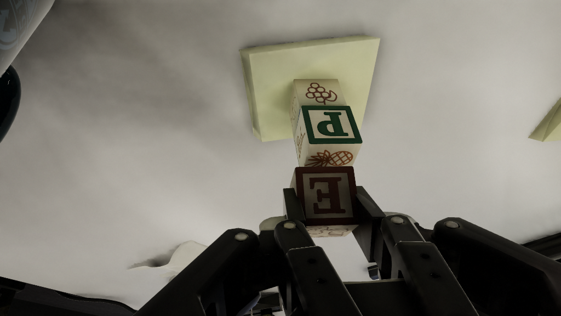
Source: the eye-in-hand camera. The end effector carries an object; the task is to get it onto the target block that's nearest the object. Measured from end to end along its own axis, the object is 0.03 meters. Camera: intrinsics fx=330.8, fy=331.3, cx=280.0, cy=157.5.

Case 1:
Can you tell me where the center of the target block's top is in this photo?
x=330, y=160

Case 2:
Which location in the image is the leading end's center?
x=319, y=176

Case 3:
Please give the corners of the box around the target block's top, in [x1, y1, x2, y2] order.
[300, 142, 363, 177]

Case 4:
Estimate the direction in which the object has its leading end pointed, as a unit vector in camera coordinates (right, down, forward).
[-0.04, -0.91, 0.41]

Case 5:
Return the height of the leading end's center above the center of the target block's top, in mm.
10.9 mm

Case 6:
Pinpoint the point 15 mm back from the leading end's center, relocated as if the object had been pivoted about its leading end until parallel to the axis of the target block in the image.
x=324, y=200

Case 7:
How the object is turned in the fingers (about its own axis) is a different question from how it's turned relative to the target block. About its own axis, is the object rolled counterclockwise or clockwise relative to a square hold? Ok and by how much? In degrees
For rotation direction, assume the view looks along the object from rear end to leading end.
Clockwise, 2.3°

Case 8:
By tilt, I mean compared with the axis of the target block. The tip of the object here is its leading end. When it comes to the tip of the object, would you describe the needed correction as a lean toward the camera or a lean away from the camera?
Away

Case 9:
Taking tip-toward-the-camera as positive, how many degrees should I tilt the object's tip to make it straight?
-13.9 degrees

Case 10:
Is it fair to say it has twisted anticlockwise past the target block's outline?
Yes

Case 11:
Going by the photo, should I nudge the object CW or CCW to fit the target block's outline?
Nudge it 3.2° CW.

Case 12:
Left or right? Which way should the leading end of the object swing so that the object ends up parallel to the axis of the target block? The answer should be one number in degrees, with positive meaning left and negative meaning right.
7.1

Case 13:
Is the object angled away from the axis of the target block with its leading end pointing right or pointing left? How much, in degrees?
Right, 7.1°

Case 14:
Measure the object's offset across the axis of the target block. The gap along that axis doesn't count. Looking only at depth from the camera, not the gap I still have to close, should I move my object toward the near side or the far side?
Toward the far side.

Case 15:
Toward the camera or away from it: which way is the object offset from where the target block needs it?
Toward

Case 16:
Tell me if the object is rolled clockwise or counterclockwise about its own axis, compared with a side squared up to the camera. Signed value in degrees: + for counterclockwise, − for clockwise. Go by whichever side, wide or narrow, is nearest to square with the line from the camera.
-12.2

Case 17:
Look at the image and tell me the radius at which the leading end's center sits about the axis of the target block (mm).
8.6 mm
